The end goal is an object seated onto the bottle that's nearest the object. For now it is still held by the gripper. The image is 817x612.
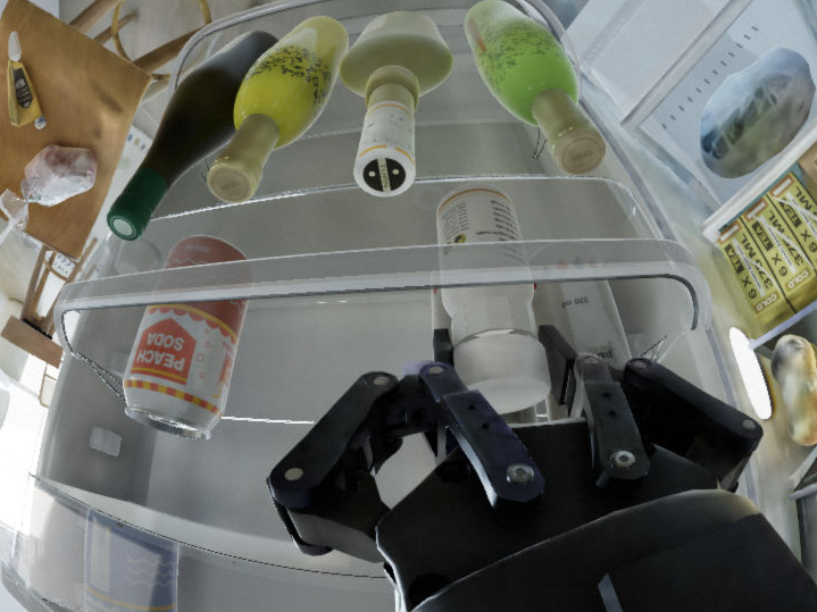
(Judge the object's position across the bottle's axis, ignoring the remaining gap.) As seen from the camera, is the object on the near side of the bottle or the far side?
far

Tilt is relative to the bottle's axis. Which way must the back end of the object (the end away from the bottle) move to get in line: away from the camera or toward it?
Away from the camera

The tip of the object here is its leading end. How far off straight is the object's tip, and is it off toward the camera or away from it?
5°, away from the camera
